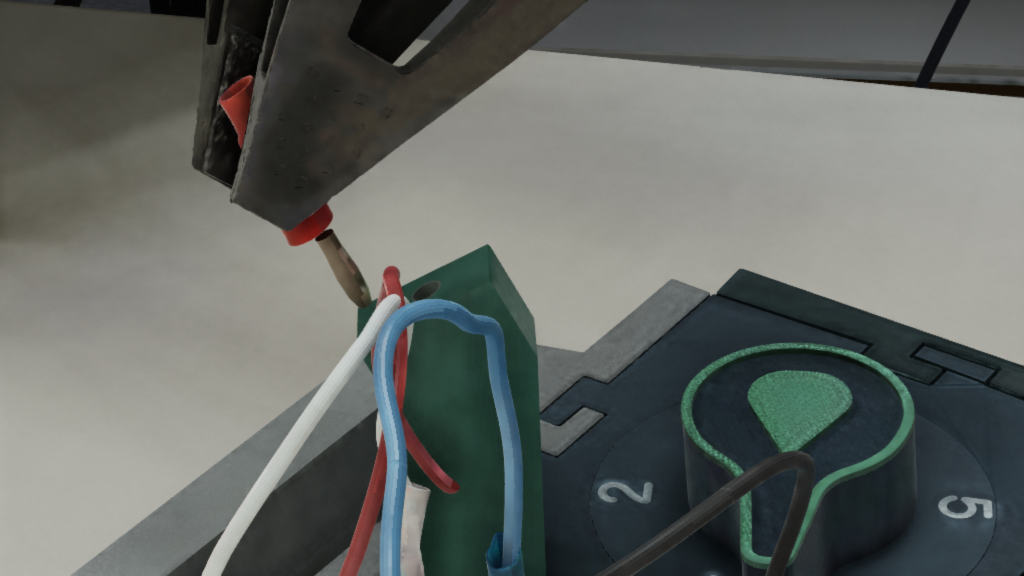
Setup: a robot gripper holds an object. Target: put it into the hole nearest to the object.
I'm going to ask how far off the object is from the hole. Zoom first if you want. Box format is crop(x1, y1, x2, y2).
crop(240, 120, 520, 400)
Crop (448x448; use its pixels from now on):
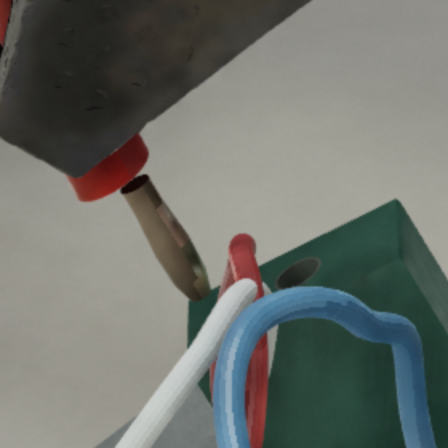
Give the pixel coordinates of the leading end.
(200, 295)
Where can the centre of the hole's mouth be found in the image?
(297, 273)
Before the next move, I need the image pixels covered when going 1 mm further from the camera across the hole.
3.9
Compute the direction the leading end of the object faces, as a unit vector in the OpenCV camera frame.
[0.43, 0.80, 0.41]
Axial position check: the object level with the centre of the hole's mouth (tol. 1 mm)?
No
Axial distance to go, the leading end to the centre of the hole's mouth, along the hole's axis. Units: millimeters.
5 mm
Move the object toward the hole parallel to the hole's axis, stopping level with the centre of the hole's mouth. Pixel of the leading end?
(221, 328)
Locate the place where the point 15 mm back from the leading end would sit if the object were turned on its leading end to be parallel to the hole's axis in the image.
(129, 183)
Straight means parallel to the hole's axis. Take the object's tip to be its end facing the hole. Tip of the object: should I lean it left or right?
Right.
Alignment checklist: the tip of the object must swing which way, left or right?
right
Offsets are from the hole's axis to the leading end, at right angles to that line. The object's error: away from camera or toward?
Toward the camera.
